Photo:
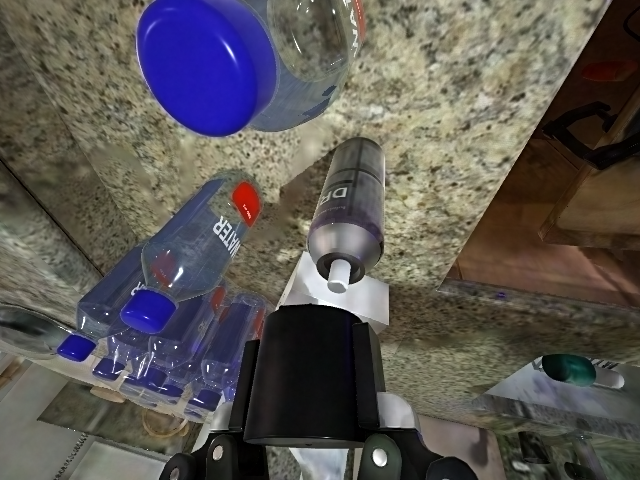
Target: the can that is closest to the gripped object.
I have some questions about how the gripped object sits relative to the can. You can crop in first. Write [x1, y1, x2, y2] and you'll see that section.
[220, 280, 390, 450]
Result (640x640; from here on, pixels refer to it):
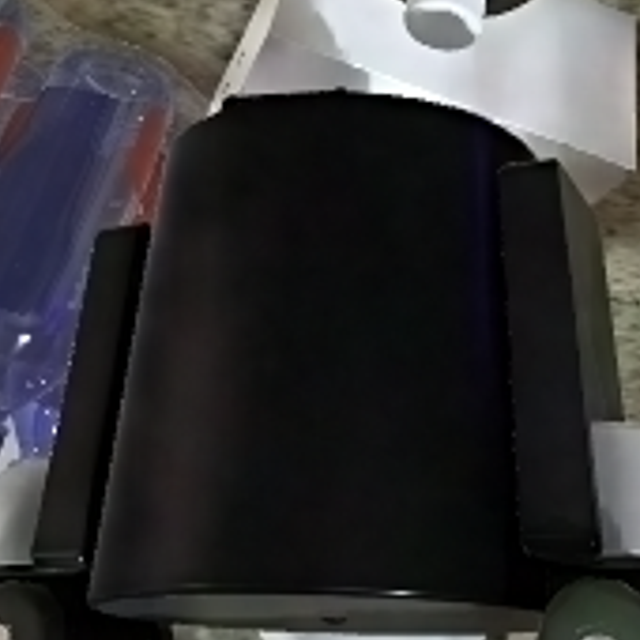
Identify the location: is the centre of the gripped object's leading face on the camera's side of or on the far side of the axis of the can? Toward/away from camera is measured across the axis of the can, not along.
far side
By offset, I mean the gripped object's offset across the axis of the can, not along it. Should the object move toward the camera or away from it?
toward
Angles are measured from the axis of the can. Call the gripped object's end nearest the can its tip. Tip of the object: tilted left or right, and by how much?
Left by 10°
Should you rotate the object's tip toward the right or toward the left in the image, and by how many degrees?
Toward the right, 10°
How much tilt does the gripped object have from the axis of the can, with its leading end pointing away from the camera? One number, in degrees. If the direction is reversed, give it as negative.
-4
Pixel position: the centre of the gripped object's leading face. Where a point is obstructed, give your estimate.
(353, 180)
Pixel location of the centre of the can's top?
(441, 31)
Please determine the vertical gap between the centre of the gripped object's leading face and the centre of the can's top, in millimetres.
24 mm
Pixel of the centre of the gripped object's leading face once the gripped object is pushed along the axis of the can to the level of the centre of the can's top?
(384, 37)
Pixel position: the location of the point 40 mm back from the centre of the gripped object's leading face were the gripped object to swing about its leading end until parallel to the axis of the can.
(277, 520)
